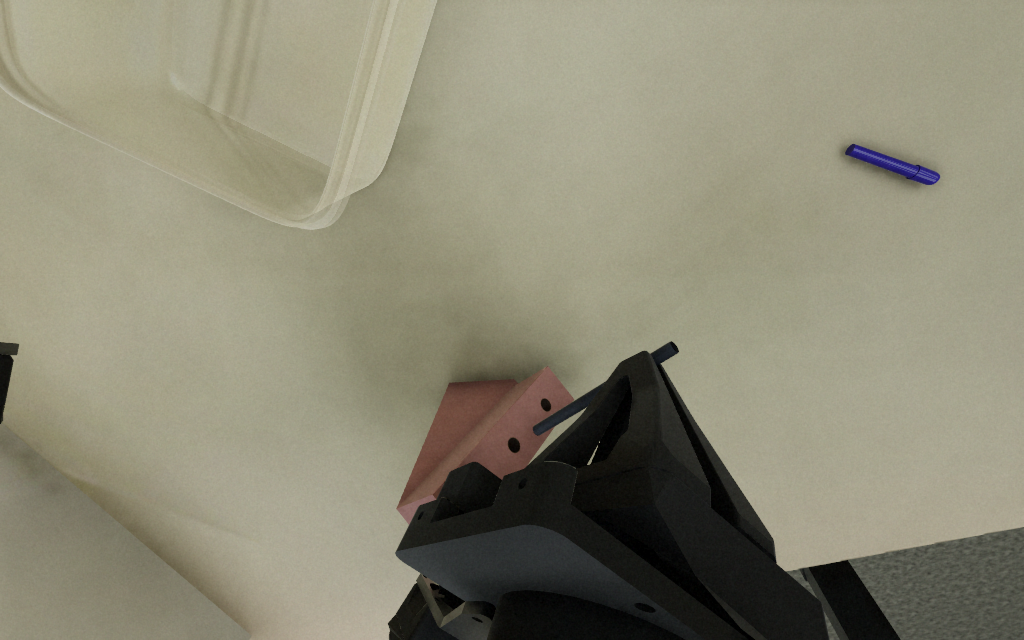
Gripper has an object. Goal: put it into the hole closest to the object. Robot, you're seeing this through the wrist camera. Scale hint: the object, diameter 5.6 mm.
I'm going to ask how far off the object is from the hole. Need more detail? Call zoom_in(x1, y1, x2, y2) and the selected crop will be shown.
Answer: zoom_in(470, 340, 600, 470)
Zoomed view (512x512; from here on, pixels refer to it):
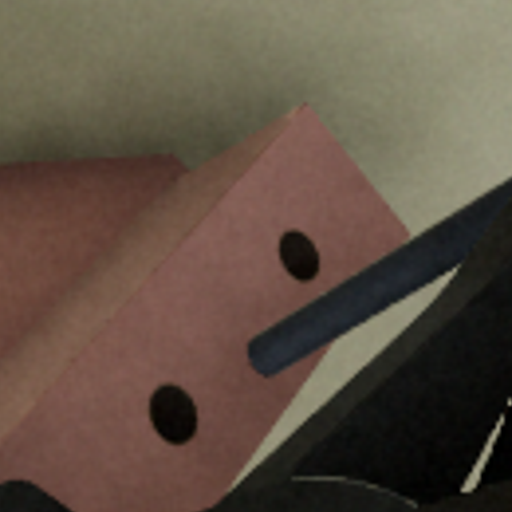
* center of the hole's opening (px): (173,414)
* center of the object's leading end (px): (261,357)
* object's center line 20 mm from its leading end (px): (371,290)
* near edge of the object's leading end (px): (249,362)
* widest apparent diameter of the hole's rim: 59 px
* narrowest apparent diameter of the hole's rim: 44 px
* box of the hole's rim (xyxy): [150, 385, 196, 443]
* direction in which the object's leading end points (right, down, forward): [-0.64, 0.55, 0.53]
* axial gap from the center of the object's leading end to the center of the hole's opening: 25 mm
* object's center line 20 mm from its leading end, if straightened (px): (365,310)
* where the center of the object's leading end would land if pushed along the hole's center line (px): (148,409)

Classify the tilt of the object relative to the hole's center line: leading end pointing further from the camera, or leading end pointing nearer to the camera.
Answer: nearer

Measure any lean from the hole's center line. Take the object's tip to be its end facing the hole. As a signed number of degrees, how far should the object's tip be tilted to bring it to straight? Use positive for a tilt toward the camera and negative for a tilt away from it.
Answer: -8.0°

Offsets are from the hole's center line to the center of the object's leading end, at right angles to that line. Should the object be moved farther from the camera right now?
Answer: Yes

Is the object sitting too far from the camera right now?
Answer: No

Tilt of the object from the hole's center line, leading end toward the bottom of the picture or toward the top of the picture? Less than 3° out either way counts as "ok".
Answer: down
